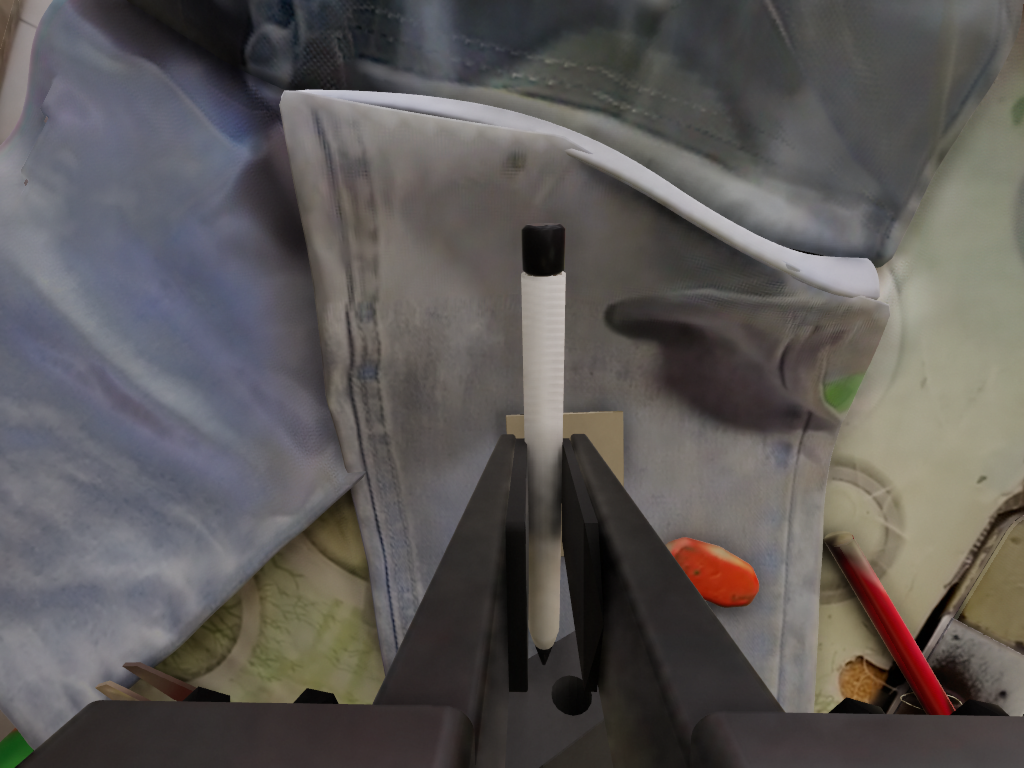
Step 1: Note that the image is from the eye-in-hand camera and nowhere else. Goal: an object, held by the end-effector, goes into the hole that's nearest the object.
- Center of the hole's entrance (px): (571, 694)
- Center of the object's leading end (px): (543, 665)
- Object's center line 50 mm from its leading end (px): (543, 546)
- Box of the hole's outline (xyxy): [551, 675, 591, 715]
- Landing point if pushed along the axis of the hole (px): (543, 673)
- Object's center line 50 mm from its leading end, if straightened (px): (543, 539)
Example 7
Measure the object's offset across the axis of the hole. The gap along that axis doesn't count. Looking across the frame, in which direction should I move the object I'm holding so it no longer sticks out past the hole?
To the right.
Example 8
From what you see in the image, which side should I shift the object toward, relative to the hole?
The right
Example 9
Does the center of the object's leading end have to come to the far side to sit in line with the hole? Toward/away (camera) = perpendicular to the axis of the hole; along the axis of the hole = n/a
No
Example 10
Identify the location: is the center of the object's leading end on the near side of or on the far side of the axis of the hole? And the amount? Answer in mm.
Far side, 6.2 mm
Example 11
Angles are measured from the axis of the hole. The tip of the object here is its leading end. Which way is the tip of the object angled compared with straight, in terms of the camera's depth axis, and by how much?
Away from the camera, 3°
